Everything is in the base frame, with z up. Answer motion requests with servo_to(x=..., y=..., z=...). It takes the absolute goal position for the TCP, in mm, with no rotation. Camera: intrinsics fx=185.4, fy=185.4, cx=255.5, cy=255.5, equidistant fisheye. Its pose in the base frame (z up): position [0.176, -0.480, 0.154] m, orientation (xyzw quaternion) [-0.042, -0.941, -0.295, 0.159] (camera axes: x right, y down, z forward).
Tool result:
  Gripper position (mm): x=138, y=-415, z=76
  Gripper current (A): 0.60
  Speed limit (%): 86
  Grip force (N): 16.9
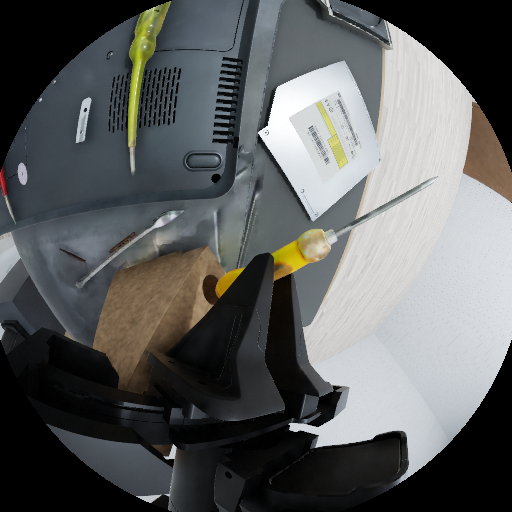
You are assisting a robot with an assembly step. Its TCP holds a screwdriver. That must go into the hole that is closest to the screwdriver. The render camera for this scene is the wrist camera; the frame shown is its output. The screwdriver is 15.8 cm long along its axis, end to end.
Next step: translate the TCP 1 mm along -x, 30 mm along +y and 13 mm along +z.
servo_to(x=137, y=-385, z=89)
